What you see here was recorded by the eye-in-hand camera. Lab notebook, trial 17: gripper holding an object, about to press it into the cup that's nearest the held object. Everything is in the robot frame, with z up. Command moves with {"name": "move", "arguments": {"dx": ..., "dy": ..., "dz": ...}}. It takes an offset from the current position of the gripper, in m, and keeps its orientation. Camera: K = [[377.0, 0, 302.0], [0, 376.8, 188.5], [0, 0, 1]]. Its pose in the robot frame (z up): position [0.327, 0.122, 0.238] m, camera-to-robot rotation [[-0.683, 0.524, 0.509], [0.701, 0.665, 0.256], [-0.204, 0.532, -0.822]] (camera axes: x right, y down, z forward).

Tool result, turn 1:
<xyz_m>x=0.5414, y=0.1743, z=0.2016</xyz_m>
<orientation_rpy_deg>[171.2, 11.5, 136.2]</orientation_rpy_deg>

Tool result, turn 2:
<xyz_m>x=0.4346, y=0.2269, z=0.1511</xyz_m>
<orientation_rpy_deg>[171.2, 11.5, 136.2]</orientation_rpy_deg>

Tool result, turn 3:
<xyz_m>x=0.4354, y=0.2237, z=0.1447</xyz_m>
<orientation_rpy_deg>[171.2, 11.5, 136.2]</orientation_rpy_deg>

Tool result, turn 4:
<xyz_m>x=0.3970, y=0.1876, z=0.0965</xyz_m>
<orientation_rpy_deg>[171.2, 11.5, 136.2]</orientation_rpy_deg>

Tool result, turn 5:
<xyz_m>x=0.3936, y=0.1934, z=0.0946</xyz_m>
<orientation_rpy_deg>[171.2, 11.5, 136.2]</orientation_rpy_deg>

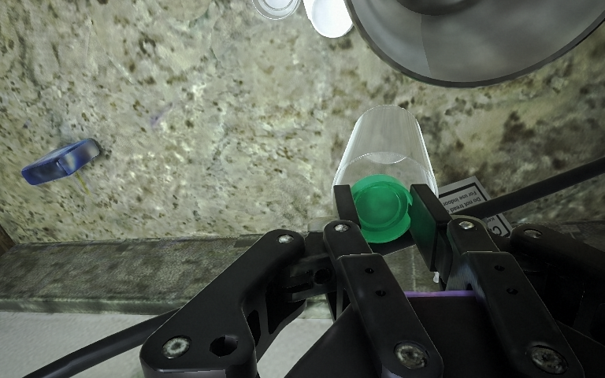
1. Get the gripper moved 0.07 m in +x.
{"name": "move", "arguments": {"dx": 0.0700, "dy": 0.0000, "dz": 0.0000}}

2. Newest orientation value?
[171.2, 11.5, 136.2]

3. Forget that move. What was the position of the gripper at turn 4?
x=0.3970, y=0.1876, z=0.0965

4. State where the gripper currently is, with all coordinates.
x=0.3936, y=0.1934, z=0.0946
